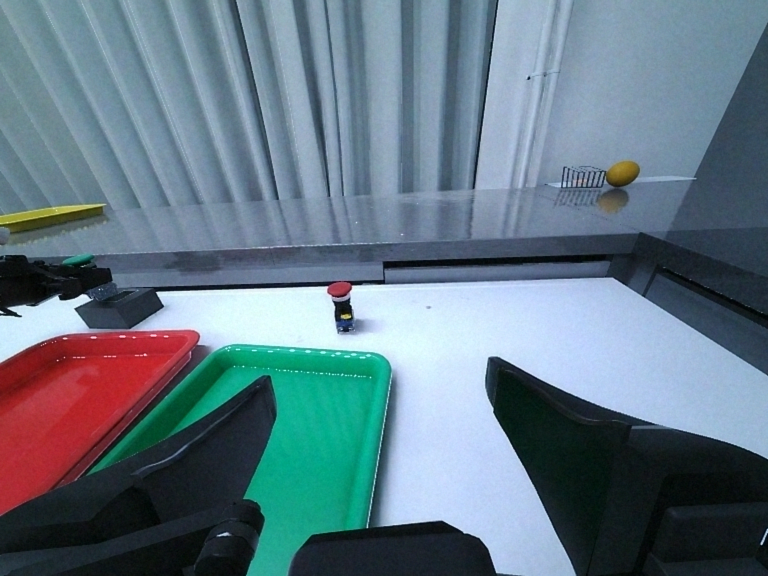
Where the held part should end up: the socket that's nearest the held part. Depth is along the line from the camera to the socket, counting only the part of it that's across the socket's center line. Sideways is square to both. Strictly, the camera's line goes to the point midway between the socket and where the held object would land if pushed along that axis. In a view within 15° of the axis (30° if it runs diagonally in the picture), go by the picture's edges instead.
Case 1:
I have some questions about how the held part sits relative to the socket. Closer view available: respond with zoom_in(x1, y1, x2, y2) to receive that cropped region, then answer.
zoom_in(40, 230, 150, 340)
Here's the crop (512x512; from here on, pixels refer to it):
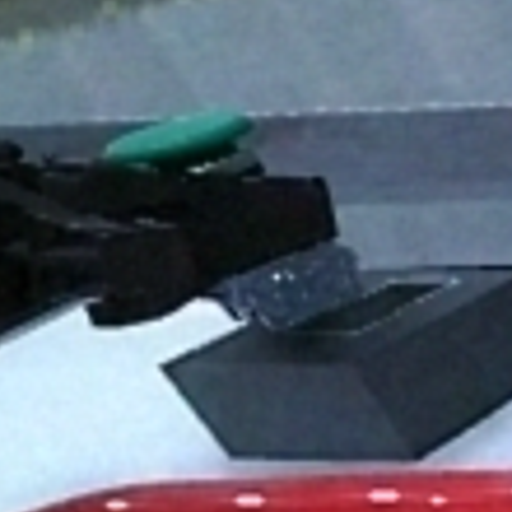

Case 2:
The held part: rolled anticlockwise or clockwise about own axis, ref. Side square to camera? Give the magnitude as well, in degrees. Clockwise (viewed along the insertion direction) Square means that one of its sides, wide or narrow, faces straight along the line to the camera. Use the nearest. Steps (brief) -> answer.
Across its bottom, its midline runs from (254, 328) to (348, 288)
Square to the camera, that would run from (249, 325) to (353, 290)
So it's rolled about 18° anticlockwise
So: Anticlockwise, 18°

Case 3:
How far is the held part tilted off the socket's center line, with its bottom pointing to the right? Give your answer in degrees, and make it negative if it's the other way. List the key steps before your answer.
Bottom at (302, 307)
50 mm back along its center line: (219, 191)
If it were straight, that would be at (221, 190)
The difference has a component of 2.7 px to the left
At about 3.94 px/mm, that's 2.7 / 3.94 = 0.7 mm
Its top leans asin(0.7 / 50) = 1° that way, so its bottom points to the right
So: 1

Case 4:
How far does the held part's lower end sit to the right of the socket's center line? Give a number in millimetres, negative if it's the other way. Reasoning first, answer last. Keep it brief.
Bottom at (302, 307), socket at (374, 305)
Gap along the axis ≈ 6.7 mm
Pushed straight in, it lands at (312, 322)
Its miss has a component of 62.9 px to the left
Scale that way ≈ 3.55 px/mm
Offset = 62.9 / 3.55 = 17.7 mm
So: -17.7

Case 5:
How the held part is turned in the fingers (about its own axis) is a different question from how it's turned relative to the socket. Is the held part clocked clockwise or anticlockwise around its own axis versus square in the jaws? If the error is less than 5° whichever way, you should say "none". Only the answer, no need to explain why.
Clockwise

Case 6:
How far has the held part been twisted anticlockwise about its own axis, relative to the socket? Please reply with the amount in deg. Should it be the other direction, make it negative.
-13

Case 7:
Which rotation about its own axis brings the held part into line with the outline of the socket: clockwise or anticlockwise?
Anticlockwise
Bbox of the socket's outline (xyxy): [289, 281, 454, 332]
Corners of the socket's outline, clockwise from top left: (289, 332), (391, 281), (454, 281), (356, 332)
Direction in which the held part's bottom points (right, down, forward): [0.06, 0.86, 0.50]
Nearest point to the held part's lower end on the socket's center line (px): (365, 291)
